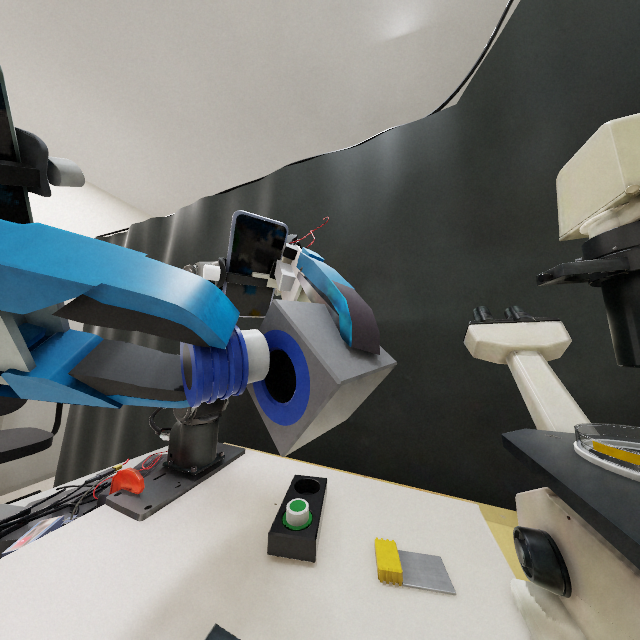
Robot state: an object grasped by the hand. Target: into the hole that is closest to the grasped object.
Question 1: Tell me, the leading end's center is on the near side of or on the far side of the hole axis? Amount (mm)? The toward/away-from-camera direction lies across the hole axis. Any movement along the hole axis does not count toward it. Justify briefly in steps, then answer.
Leading end at [258, 354], hole at [276, 376]
Gap along the axis ≈ 5.9 mm
Pushed straight in, it lands at [266, 353]
Its miss has a component of 7.0 px to the far side
Scale that way ≈ 0.93 px/mm
Offset = 7.0 / 0.93 = 7.5 mm
=> 7.5 mm to the far side
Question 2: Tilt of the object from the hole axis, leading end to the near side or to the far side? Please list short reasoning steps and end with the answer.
If it were straight, the object would be seen about 58° from end-on
It's seen about 66° from end-on
Its rear end leans 66 - 58 = 8° to the far side, so its leading end points to the near side
=> near side
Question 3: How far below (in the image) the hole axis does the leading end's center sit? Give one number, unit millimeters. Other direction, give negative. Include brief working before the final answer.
Leading end at [258, 354], hole at [276, 376]
Gap along the axis ≈ 5.9 mm
Pushed straight in, it lands at [266, 353]
Its miss has a component of 24.5 px toward the top of the picture
Scale that way ≈ 1.59 px/mm
Offset = 24.5 / 1.59 = 15.4 mm
=> -15.4
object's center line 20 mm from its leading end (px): [225, 359]
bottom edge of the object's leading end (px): [262, 379]
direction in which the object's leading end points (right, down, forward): [0.75, -0.05, 0.66]
